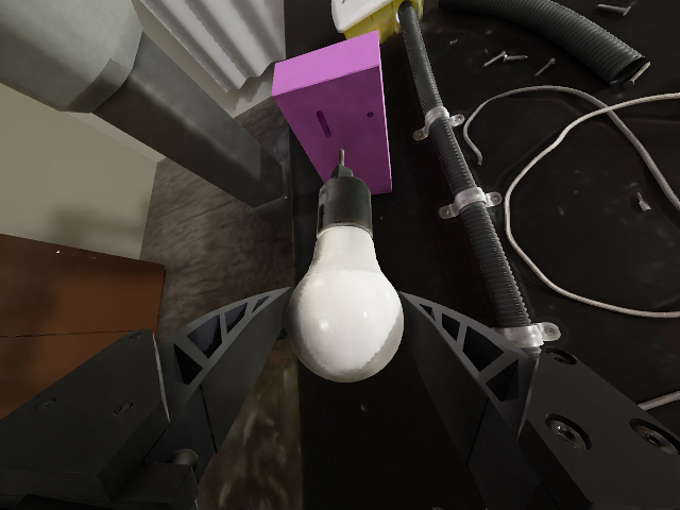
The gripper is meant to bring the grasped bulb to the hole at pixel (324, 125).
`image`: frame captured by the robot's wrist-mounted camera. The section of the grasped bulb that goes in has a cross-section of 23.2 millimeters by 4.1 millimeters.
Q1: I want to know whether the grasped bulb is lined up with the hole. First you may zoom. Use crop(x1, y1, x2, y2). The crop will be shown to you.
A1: crop(240, 80, 450, 290)
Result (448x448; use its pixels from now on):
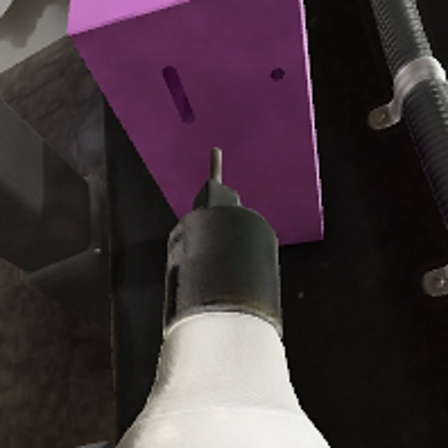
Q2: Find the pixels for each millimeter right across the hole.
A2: 2.9
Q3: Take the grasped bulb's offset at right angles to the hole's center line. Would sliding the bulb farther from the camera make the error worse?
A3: Yes
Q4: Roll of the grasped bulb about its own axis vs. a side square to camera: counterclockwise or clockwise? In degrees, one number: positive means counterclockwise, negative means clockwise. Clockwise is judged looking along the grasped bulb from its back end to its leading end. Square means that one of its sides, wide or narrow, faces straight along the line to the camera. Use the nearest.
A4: +14
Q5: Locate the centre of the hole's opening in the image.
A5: (179, 97)
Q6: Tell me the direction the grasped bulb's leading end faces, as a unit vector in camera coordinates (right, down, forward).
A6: [0.01, -0.91, 0.41]
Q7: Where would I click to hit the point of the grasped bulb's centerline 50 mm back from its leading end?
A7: (223, 300)
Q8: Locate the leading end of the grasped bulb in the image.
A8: (223, 174)
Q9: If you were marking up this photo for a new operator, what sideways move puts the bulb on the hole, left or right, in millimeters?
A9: Left, 15.3 mm
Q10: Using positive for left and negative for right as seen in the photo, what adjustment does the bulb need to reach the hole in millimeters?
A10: +15.3 mm
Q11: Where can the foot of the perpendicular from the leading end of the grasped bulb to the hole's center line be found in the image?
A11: (177, 162)
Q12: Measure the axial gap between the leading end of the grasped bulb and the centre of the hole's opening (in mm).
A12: 26.6 mm
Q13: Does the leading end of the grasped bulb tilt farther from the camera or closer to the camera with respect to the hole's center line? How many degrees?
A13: Farther, 8°
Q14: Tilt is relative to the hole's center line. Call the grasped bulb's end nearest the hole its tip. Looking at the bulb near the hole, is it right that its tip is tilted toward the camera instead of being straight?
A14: No
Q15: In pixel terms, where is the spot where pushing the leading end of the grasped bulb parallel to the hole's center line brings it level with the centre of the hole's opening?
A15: (223, 110)
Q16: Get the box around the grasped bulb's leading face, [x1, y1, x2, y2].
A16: [210, 146, 234, 198]
